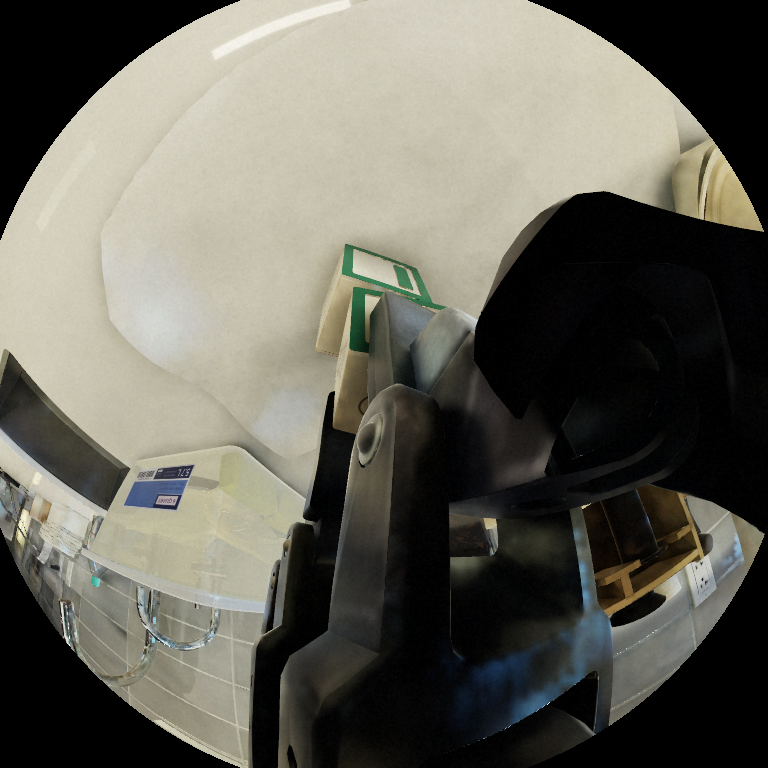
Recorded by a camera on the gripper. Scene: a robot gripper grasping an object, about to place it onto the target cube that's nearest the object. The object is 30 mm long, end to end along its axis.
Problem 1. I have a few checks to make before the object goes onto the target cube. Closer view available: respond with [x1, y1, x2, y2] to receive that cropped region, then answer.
[200, 210, 490, 500]
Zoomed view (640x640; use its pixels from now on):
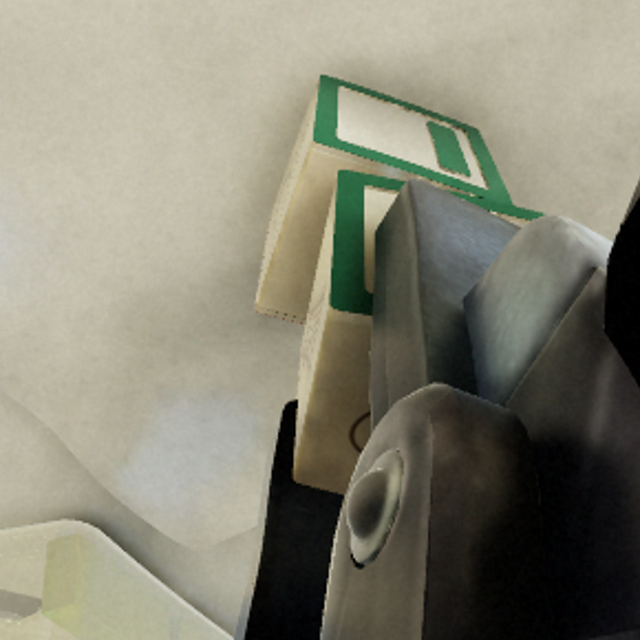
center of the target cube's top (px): (378, 261)
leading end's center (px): (420, 281)
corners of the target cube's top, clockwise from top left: (311, 140), (516, 209), (429, 356), (252, 312)
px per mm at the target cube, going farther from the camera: 5.7
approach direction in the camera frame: [-0.09, -0.72, 0.69]
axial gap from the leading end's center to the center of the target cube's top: 3 mm
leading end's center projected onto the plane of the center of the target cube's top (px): (418, 269)

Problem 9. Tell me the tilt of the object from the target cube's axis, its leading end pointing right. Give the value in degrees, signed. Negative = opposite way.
1

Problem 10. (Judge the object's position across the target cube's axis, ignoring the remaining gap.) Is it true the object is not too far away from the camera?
No

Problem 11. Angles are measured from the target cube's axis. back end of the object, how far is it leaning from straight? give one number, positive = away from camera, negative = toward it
-2°

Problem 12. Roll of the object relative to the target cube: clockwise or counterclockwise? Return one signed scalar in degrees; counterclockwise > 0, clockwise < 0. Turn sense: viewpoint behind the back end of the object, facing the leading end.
8

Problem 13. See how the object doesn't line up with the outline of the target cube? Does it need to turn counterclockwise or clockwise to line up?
clockwise
